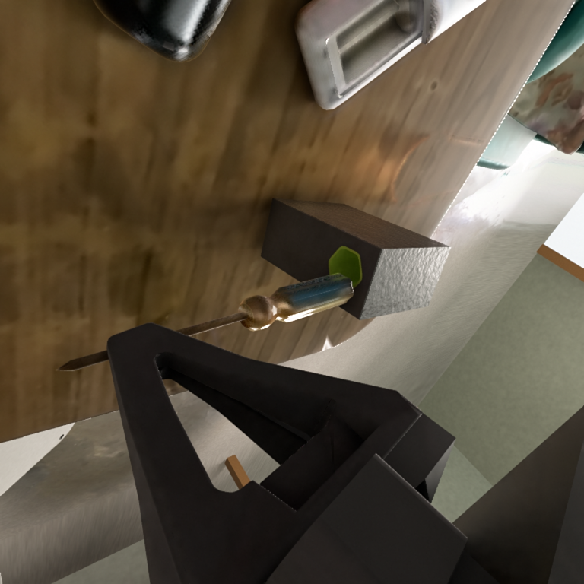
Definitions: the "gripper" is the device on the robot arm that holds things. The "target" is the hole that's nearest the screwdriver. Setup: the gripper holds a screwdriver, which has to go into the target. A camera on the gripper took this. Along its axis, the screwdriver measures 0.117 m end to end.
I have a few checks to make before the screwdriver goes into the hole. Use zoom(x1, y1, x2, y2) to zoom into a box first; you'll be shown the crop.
zoom(270, 210, 410, 350)
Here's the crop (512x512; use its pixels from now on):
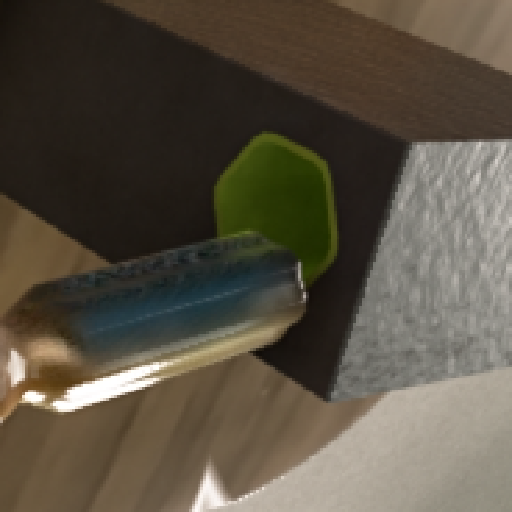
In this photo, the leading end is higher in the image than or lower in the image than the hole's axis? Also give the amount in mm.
lower, 8 mm
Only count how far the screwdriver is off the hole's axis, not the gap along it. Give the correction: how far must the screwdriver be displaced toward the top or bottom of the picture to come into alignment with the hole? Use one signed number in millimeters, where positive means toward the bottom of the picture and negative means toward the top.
-8 mm
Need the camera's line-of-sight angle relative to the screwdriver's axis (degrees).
41°
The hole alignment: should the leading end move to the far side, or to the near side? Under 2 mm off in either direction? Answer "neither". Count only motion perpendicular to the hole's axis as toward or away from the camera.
neither
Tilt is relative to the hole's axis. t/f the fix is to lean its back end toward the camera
false
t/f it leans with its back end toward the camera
true
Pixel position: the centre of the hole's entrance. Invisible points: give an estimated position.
[273, 219]
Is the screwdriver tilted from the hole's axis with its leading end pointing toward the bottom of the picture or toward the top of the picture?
up
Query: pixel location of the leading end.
[276, 282]
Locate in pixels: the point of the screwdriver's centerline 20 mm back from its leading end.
[164, 314]
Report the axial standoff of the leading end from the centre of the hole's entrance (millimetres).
2 mm
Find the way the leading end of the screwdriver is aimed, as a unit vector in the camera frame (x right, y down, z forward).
[0.72, -0.19, 0.67]
